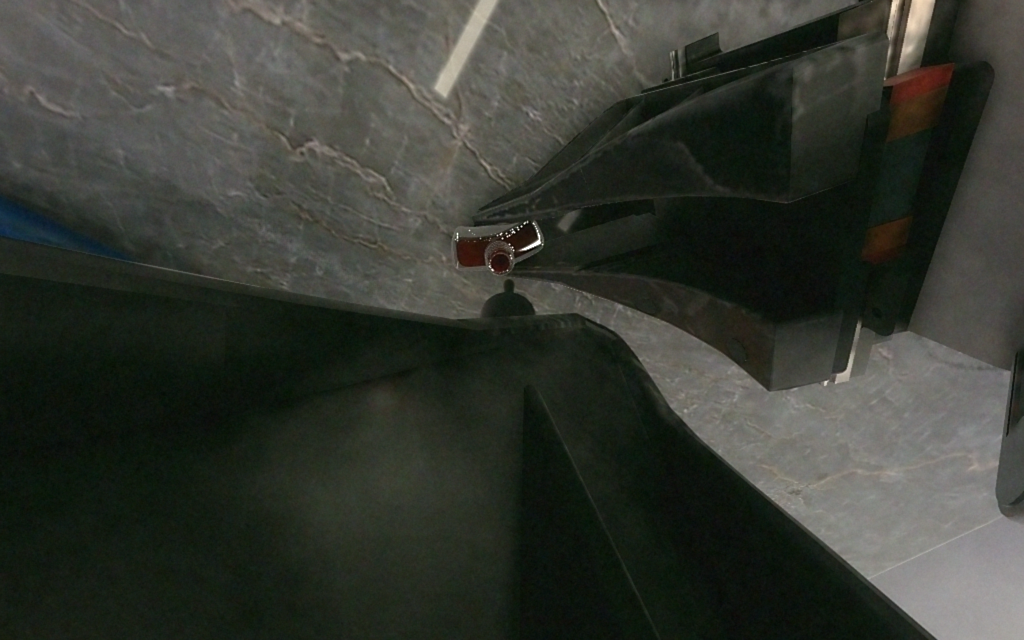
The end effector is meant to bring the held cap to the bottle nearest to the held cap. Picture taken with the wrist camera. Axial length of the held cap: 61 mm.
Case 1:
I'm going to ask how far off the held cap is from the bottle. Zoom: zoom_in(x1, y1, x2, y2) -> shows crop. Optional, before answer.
zoom_in(450, 250, 560, 360)
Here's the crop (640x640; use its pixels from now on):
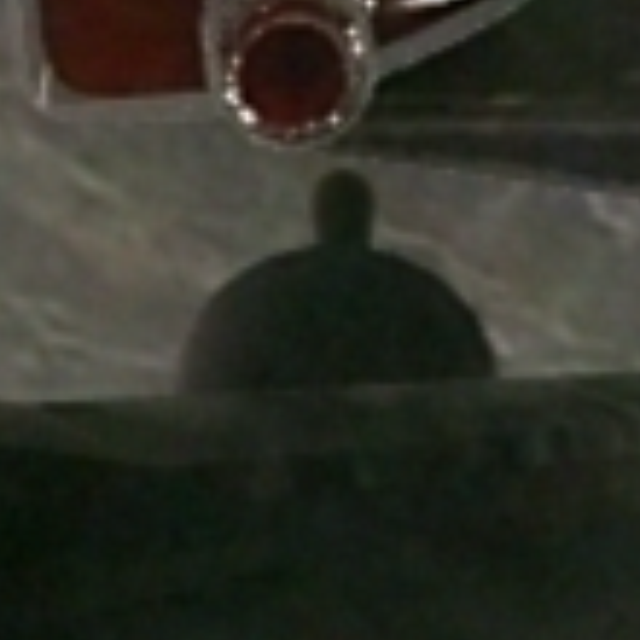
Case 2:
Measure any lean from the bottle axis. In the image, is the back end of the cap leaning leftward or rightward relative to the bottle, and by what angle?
Leftward, 5°
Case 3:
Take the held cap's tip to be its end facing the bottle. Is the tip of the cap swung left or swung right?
It's swung right.
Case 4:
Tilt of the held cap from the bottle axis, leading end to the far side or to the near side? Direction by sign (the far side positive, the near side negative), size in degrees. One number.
1
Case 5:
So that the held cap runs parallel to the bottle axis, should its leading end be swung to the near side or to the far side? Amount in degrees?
near side, 1°
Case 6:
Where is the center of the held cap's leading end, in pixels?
(342, 191)
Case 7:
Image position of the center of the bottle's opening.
(292, 76)
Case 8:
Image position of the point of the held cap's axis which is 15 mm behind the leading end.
(338, 302)
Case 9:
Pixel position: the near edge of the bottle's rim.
(282, 24)
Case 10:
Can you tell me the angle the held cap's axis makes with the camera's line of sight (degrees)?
22°
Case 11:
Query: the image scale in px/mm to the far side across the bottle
14.1
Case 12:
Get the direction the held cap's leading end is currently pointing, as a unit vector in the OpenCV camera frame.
[0.01, -0.48, 0.88]
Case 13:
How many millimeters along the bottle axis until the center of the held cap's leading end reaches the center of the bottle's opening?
21.0 mm
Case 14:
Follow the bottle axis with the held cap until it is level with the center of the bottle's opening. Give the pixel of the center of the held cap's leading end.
(317, 74)
